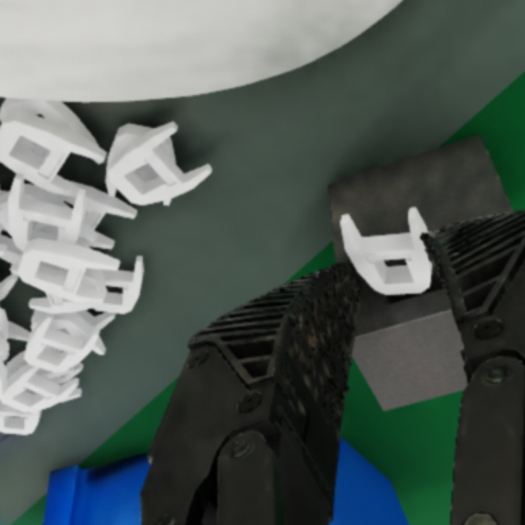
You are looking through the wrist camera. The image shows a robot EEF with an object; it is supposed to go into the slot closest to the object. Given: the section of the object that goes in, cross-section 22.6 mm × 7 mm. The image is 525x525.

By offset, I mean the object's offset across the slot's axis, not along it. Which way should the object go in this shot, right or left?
It should go right.

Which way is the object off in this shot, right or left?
It's off to the left.

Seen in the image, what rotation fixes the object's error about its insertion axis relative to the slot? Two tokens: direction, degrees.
anticlockwise 16.7

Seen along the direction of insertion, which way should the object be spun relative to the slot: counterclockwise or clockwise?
It should be spun counterclockwise.

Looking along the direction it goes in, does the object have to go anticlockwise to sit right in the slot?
Yes

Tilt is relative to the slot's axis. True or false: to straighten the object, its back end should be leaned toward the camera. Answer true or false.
false

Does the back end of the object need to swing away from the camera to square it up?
Yes

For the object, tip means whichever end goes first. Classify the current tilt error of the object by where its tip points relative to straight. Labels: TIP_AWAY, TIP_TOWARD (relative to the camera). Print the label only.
TIP_AWAY

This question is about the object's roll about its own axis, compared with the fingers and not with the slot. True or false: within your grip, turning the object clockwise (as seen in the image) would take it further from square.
True
